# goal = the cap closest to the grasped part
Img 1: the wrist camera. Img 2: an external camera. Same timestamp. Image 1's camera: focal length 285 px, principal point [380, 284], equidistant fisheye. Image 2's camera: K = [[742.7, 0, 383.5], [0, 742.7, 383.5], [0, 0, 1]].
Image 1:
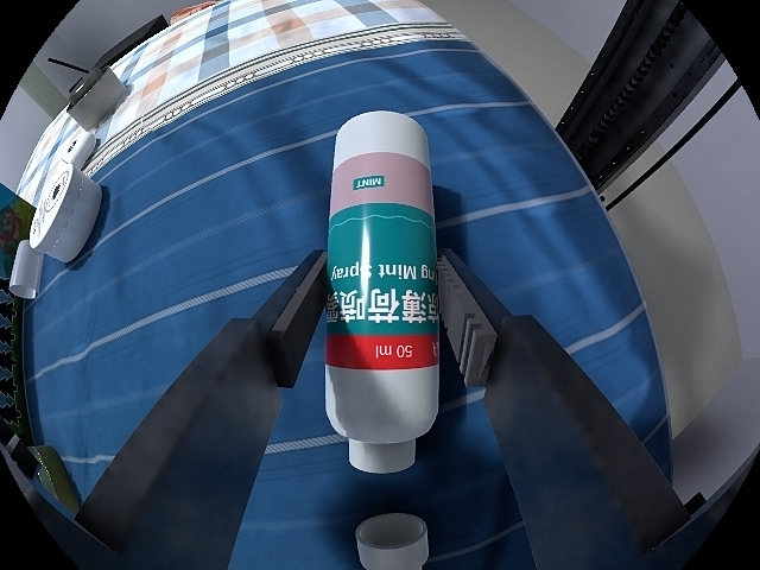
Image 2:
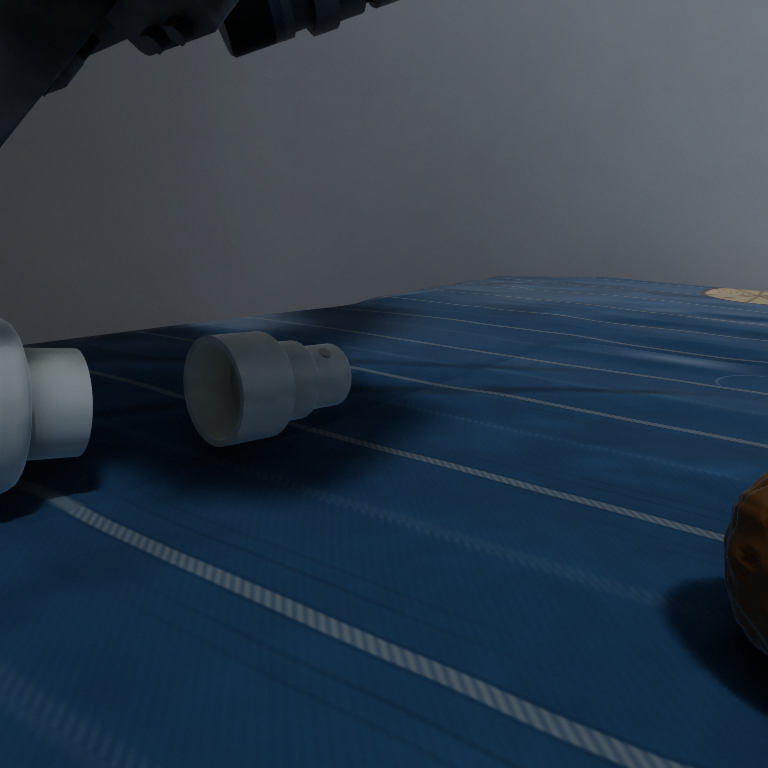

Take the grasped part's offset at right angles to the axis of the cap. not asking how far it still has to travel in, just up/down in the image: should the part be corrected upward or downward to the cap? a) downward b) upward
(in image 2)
a
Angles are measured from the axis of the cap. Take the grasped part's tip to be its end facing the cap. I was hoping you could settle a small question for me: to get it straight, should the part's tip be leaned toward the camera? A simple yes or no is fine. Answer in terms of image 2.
No
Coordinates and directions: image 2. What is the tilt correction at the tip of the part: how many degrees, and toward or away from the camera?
4° away from the camera
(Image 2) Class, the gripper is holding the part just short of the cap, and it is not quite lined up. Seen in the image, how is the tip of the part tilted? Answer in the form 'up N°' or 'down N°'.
down 6°
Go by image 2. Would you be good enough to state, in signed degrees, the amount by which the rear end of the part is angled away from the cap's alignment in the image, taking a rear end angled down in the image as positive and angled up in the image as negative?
-6°
